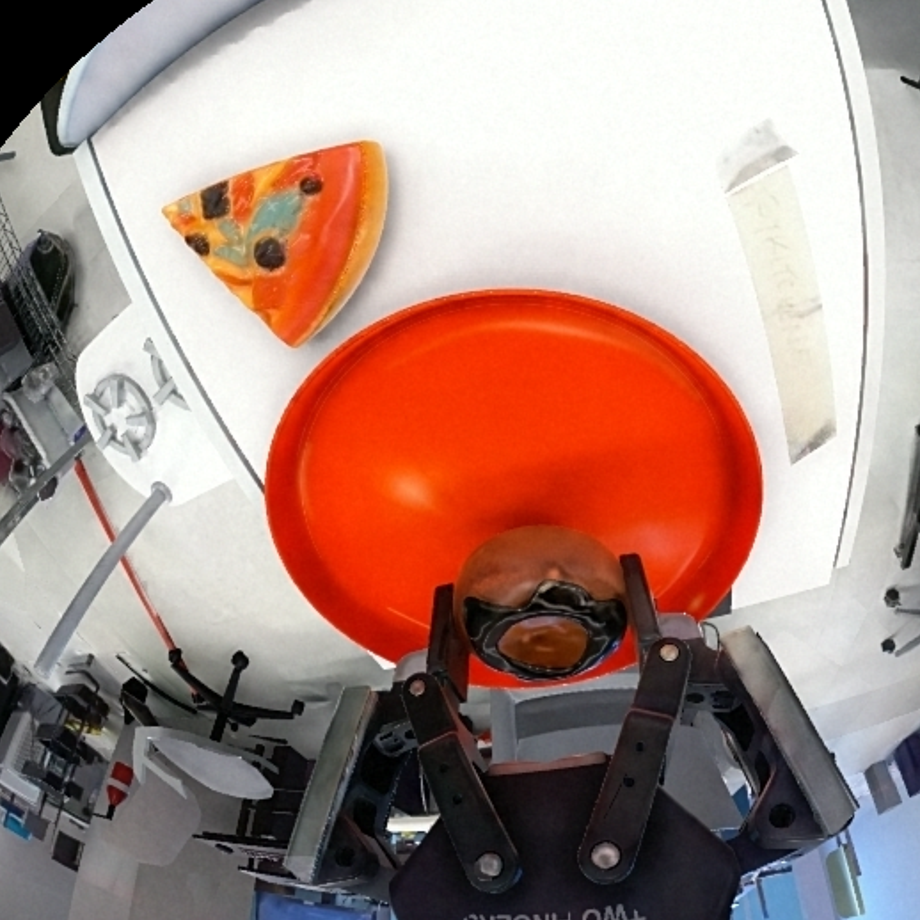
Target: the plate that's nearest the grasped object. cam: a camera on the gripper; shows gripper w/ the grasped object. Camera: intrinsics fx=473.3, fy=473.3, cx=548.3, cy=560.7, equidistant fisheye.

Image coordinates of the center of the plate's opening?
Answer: [513, 552]
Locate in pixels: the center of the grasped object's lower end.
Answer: [540, 584]
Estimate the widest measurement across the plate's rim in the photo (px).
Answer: 486 px
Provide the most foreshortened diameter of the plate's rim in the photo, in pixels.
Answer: 390 px
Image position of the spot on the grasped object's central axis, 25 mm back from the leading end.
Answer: [544, 641]
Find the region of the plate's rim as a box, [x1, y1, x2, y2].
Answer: [270, 294, 757, 686]
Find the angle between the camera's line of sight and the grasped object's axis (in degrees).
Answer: 47°
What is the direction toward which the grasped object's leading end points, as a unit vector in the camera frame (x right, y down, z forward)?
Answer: [-0.06, -0.69, 0.72]
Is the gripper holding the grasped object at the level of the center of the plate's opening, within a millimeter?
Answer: no
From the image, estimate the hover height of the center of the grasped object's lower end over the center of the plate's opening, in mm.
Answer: 7.9 mm
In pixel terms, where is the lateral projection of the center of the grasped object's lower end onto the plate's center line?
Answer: [513, 567]
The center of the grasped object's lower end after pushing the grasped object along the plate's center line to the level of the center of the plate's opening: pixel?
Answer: [539, 569]
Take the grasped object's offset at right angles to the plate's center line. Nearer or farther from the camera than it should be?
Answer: farther
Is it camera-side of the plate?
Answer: No.
